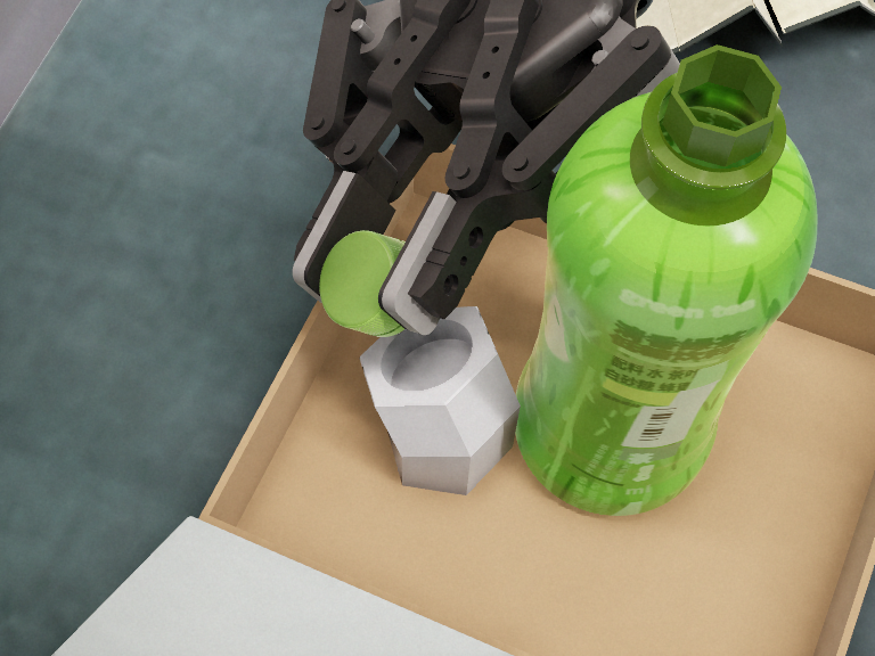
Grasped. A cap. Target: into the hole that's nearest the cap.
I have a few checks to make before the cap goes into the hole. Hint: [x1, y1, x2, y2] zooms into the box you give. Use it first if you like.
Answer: [250, 170, 520, 440]
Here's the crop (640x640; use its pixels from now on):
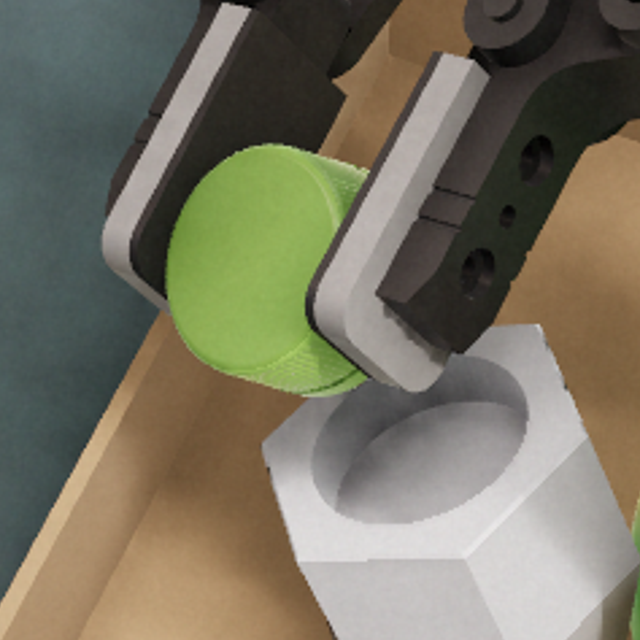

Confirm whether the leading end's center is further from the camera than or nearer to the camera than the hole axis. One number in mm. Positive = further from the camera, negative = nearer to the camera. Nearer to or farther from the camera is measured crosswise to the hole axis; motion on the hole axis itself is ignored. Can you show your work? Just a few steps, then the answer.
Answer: Leading end at (329, 281), hole at (419, 437)
Gap along the axis ≈ 32.0 mm
Pushed straight in, it lands at (409, 447)
Its miss has a component of 4.8 px nearer to the camera
Scale that way ≈ 4.96 px/mm
Offset = 4.8 / 4.96 = 1.0 mm
=> -1.0

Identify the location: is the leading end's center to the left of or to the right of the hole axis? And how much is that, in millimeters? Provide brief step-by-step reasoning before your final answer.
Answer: Leading end at (329, 281), hole at (419, 437)
Gap along the axis ≈ 32.0 mm
Pushed straight in, it lands at (409, 447)
Its miss has a component of 12.5 px to the left
Scale that way ≈ 7.42 px/mm
Offset = 12.5 / 7.42 = 1.7 mm
=> 1.7 mm left

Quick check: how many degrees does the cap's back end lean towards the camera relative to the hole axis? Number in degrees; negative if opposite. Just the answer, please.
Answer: 21

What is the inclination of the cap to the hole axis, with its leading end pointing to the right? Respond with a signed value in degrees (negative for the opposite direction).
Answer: 29

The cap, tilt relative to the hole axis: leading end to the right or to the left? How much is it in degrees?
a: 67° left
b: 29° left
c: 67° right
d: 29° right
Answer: d

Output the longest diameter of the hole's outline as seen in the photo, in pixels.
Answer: 229

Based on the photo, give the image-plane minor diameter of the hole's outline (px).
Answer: 153

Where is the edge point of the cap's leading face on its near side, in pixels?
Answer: (388, 360)

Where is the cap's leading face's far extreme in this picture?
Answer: (272, 205)

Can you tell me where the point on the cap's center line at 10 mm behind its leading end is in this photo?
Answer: (279, 266)
